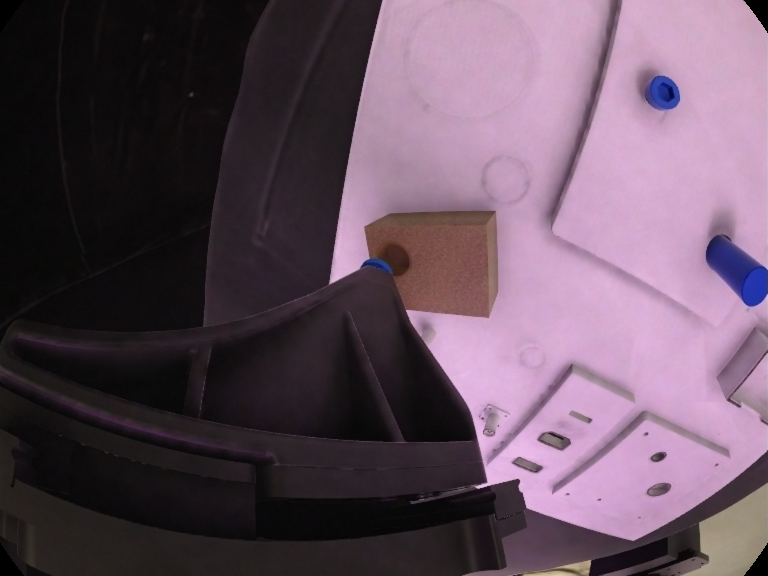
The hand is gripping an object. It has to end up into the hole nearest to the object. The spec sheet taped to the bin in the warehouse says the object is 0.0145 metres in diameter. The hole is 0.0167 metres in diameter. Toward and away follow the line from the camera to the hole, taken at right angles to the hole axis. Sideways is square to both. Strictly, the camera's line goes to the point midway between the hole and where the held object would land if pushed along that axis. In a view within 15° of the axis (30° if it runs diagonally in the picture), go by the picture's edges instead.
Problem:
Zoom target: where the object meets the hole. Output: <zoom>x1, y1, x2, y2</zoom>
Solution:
<zoom>340, 190, 440, 290</zoom>
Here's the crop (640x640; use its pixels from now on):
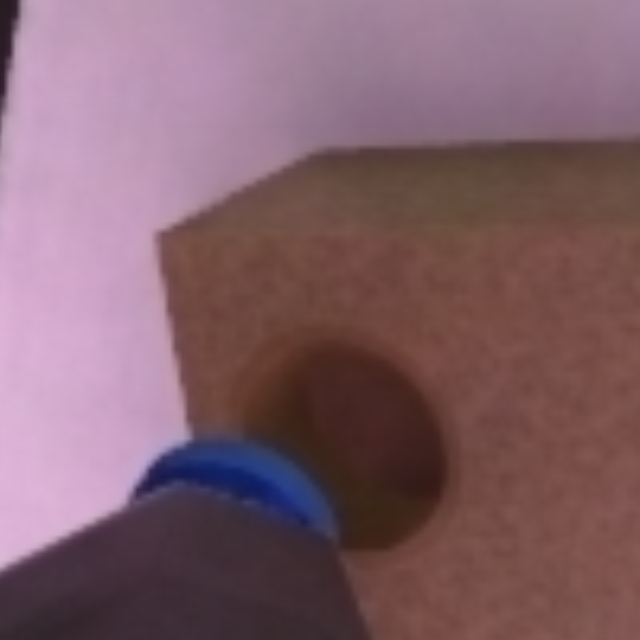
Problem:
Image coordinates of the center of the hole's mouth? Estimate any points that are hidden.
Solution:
x=342, y=448
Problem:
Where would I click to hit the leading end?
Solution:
x=236, y=528
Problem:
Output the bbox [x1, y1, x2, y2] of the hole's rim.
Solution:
[242, 340, 446, 552]
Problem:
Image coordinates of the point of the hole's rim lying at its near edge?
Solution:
x=418, y=387
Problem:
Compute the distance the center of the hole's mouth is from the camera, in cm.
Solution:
15.0 cm
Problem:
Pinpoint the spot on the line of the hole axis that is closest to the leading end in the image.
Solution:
x=242, y=528
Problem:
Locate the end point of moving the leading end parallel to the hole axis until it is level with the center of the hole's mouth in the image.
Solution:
x=335, y=447
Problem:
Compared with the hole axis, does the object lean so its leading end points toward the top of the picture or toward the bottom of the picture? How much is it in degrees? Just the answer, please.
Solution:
Up, 13°
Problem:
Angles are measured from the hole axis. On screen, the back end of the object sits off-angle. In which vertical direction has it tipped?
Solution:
Down
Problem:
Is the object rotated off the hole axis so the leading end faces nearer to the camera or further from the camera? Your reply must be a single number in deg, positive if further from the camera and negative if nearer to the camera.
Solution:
3
